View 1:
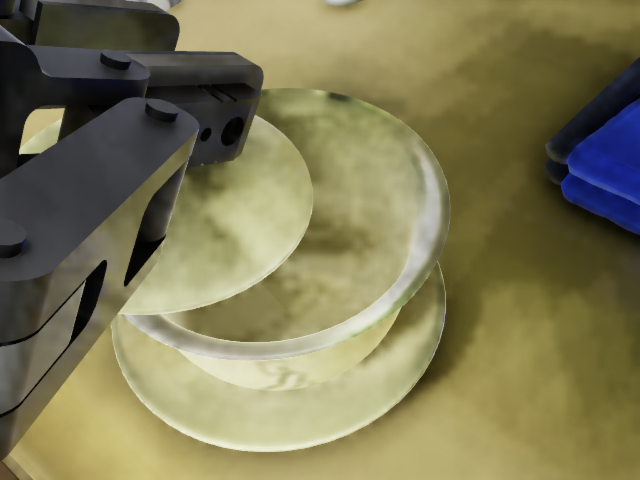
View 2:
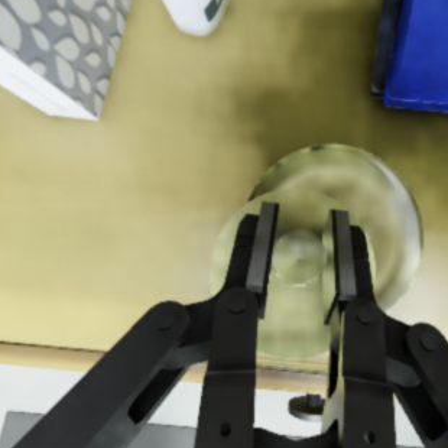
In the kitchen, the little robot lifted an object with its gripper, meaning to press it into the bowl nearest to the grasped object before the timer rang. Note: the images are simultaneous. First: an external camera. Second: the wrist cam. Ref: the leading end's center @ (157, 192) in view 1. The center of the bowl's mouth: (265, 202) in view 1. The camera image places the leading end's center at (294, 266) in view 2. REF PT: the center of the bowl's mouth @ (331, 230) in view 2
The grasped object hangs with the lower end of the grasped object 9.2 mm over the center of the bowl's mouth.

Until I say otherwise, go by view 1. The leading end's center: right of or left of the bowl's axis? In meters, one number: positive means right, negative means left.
-0.0248

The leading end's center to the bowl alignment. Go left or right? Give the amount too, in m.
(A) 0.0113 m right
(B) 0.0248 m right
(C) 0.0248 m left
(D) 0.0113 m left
B

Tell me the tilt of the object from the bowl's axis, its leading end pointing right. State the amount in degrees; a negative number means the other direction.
-8

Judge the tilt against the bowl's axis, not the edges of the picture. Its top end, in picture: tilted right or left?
right

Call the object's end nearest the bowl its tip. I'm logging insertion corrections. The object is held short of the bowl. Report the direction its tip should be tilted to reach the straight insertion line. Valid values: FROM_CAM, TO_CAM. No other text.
FROM_CAM

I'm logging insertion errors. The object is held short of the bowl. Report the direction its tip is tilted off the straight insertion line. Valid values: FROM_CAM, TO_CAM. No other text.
TO_CAM
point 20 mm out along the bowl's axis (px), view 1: (255, 144)
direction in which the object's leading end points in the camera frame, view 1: [-0.06, 0.69, 0.72]
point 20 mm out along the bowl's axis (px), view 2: (336, 225)
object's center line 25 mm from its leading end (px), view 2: (298, 258)
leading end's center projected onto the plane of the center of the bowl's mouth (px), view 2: (294, 266)
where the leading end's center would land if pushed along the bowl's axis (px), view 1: (165, 217)
